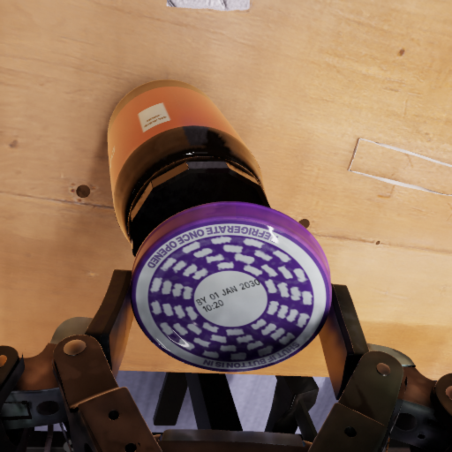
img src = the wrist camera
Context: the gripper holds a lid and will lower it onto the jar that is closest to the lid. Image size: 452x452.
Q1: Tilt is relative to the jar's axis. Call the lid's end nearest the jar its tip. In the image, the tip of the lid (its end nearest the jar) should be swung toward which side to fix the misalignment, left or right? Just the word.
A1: left
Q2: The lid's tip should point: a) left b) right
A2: a
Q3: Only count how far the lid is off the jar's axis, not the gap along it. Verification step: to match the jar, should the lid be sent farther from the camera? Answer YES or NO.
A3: YES
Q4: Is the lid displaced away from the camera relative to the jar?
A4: No
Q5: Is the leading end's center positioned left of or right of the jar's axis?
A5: Right
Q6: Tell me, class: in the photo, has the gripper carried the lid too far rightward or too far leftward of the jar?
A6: It has carried it too far rightward.
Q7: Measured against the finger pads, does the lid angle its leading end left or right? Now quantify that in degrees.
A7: Right, 0.4 degrees
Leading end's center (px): (230, 286)
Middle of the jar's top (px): (204, 234)
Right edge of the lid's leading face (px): (328, 263)
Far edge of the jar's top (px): (226, 288)
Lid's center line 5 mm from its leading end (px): (230, 295)
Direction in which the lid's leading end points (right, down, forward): [0.02, -0.54, 0.84]
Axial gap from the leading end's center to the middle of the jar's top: 43 mm
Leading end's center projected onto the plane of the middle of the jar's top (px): (206, 226)
